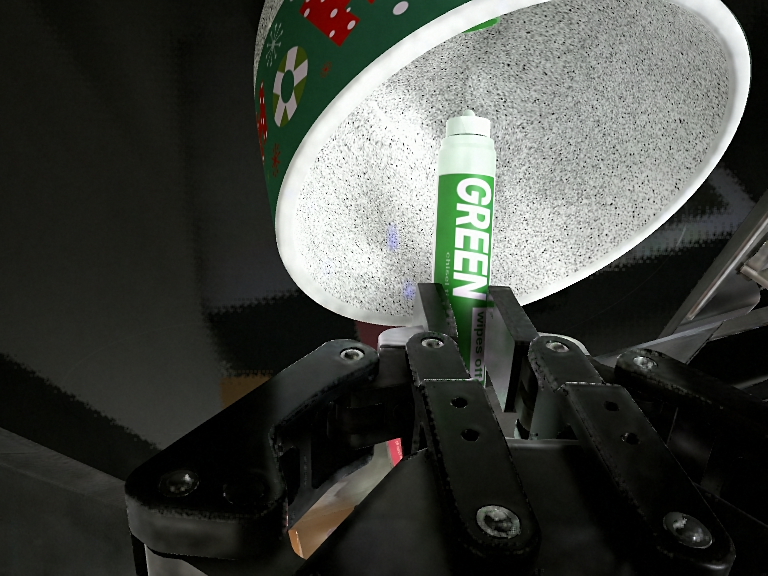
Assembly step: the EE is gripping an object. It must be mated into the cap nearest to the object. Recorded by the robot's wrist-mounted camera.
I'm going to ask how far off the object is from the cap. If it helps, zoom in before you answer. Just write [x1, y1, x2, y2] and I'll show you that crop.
[290, 0, 640, 350]
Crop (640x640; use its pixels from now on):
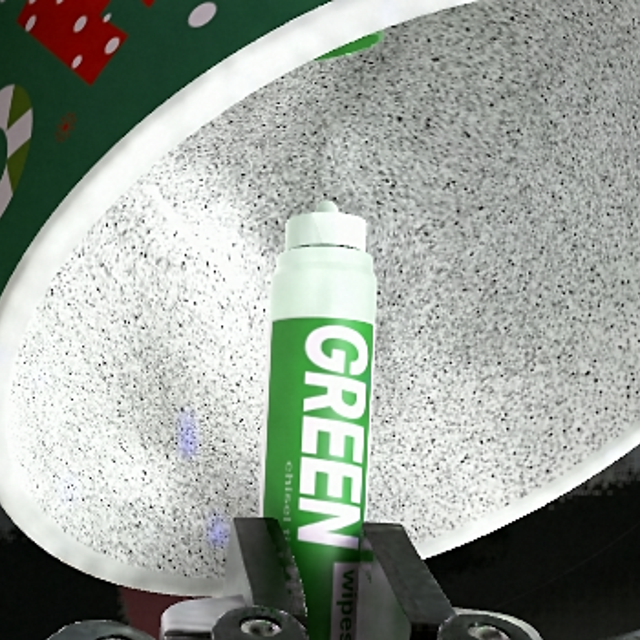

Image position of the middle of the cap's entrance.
[335, 47]

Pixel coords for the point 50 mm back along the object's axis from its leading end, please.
[312, 498]

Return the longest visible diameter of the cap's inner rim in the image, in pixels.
92 px

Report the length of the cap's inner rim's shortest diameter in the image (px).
18 px

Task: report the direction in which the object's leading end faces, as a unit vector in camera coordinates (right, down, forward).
[0.04, -1.00, -0.03]

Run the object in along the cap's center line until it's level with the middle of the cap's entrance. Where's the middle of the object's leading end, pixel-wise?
[307, 54]

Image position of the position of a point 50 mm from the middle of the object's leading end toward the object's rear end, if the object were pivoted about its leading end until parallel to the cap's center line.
[364, 490]

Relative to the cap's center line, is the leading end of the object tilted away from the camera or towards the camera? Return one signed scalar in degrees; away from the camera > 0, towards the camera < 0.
13

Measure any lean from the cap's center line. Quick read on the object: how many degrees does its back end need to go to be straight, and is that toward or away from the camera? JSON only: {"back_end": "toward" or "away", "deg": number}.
{"back_end": "away", "deg": 13}

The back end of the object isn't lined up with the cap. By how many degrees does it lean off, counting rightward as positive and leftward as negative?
-10°

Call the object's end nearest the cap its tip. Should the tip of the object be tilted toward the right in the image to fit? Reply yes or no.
no
